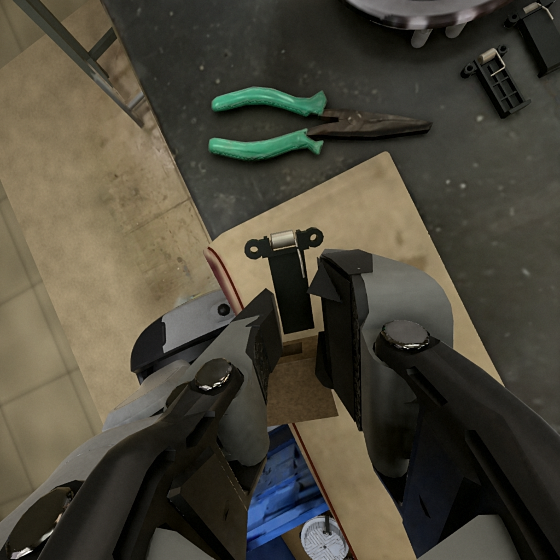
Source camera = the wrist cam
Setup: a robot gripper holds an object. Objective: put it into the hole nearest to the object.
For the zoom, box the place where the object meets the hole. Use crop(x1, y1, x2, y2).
crop(220, 220, 420, 420)
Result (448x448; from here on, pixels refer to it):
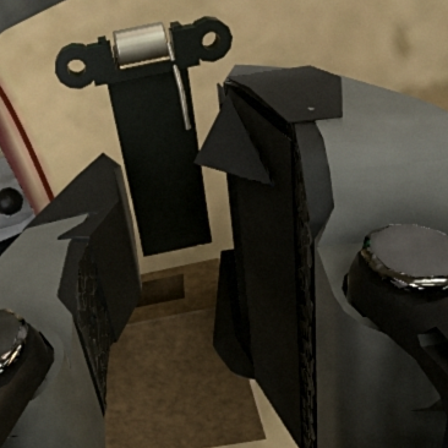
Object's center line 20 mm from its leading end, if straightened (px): (150, 165)
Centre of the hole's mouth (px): (150, 292)
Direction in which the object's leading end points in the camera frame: [0.18, 0.89, 0.41]

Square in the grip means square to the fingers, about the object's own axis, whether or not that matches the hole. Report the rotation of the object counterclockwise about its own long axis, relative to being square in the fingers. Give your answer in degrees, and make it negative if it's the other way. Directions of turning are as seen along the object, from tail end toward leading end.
7
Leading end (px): (176, 245)
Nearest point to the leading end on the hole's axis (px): (132, 241)
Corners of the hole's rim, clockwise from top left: (118, 287), (183, 273), (184, 298), (115, 312)

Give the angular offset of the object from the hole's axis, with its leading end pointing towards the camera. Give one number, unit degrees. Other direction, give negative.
-5

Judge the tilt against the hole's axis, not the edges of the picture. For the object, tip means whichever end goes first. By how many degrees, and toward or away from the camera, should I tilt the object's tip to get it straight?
5 degrees, toward the camera.

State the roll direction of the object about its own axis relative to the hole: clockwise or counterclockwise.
Counterclockwise

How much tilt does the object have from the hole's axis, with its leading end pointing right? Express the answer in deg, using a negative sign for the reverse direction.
-6

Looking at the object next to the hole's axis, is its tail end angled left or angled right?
Right

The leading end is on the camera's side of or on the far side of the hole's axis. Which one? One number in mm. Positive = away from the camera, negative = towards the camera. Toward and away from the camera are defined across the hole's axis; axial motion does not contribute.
-7.7

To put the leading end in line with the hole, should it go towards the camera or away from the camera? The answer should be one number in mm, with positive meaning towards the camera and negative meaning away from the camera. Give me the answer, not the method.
-7.7
